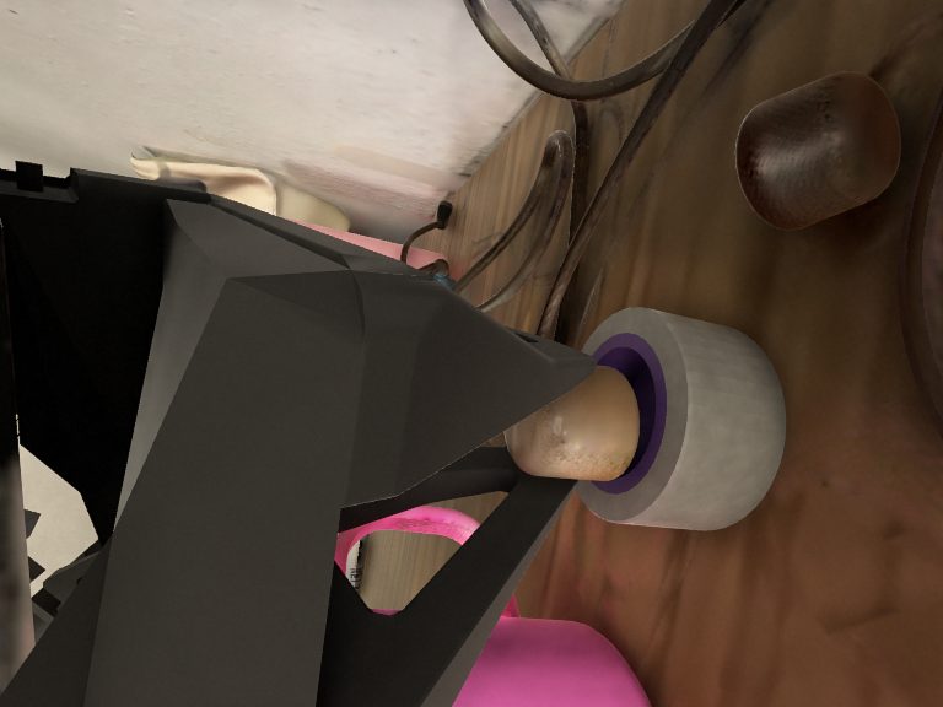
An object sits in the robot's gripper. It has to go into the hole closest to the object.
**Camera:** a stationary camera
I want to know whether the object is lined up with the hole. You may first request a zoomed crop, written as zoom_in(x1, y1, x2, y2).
zoom_in(450, 240, 760, 550)
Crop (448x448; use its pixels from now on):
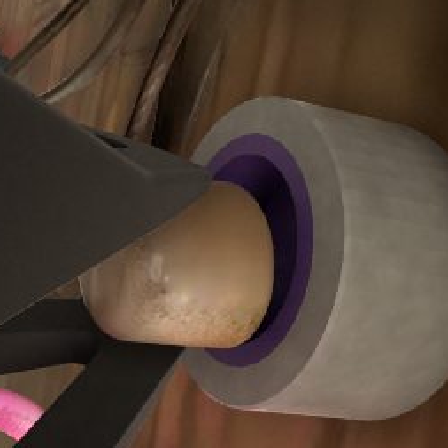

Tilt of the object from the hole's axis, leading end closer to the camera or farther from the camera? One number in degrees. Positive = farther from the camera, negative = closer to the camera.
1

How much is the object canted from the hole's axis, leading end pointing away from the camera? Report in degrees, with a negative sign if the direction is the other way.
1

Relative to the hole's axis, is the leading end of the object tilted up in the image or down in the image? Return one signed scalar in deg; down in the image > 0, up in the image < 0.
-4

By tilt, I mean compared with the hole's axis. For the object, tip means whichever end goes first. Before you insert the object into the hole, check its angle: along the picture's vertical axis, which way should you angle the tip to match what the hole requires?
Down

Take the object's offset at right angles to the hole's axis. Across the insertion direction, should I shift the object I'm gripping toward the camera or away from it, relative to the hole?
I should shift it away from the camera.
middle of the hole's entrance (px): (236, 247)
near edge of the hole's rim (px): (298, 255)
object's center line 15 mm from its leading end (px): (145, 258)
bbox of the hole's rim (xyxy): [188, 153, 297, 344]
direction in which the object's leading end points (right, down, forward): [0.95, 0.10, 0.30]
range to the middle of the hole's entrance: 12.4 cm
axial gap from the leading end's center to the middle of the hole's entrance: 2.4 mm
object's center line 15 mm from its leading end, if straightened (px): (145, 251)
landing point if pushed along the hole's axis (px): (241, 265)
